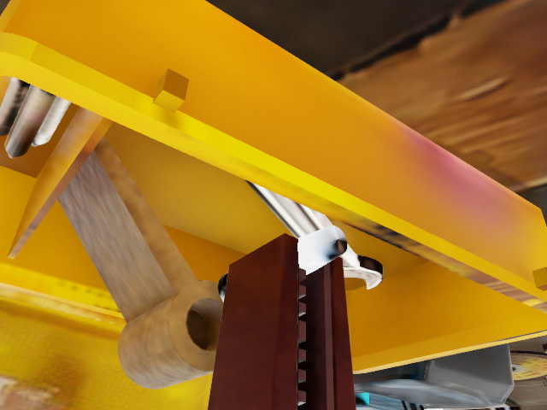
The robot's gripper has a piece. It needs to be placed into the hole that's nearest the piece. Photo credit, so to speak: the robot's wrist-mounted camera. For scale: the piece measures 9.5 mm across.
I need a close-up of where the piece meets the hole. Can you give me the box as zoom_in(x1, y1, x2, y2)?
zoom_in(120, 200, 330, 410)
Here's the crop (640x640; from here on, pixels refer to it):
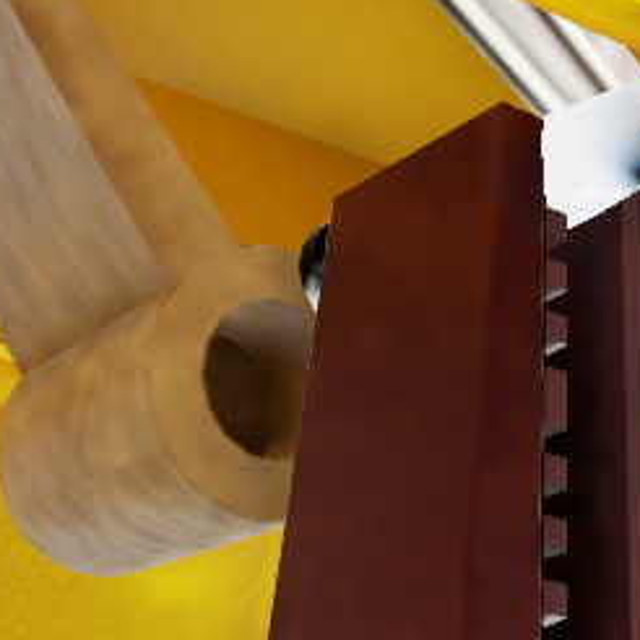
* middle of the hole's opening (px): [275, 377]
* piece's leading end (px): [345, 274]
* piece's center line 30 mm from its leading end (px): [578, 161]
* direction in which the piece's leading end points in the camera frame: [-0.63, 0.39, 0.67]
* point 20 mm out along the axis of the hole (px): [396, 323]
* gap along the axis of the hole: 11.8 mm
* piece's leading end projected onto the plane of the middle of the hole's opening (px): [278, 309]
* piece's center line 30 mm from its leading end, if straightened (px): [560, 164]
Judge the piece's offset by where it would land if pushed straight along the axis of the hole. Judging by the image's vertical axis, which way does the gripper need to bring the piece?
Down
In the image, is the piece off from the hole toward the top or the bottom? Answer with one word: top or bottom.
top
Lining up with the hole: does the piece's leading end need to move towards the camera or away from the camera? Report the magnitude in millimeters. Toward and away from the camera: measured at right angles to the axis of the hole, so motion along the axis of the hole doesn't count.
towards, 3.3 mm
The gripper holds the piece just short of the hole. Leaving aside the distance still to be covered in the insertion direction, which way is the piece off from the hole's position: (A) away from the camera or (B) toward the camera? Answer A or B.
A
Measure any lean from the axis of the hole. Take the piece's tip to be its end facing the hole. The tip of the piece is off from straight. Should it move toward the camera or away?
away
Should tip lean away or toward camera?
away
